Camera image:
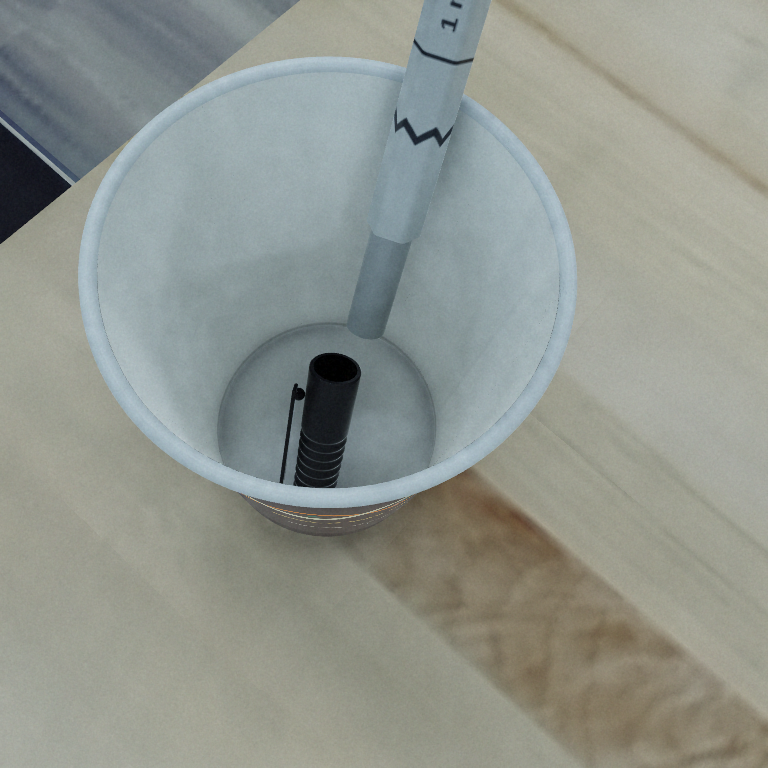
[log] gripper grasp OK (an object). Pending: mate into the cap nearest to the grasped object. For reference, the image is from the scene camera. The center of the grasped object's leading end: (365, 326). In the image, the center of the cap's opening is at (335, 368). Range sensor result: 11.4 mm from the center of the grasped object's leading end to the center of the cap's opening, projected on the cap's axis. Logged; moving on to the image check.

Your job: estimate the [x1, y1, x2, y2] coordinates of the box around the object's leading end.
[346, 314, 384, 339]
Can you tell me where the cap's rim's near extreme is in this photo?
(332, 381)
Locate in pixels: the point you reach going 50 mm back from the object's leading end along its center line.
(422, 125)
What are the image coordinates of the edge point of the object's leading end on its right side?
(384, 331)
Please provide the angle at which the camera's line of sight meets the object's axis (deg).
53°
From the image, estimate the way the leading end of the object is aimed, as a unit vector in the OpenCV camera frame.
[-0.23, 0.73, 0.65]
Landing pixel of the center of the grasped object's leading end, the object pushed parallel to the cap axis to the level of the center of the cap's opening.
(357, 366)
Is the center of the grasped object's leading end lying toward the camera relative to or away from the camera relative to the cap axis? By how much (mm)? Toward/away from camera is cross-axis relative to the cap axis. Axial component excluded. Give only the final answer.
away, 2 mm
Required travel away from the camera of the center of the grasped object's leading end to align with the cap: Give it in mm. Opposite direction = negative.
-2
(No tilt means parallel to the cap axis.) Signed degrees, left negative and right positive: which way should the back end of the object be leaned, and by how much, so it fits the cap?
-4°
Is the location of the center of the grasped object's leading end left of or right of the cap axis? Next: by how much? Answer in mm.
right, 5 mm
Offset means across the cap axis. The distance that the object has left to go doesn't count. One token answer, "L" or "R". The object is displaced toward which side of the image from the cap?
R
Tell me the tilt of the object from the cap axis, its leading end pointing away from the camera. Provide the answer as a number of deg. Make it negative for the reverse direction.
3
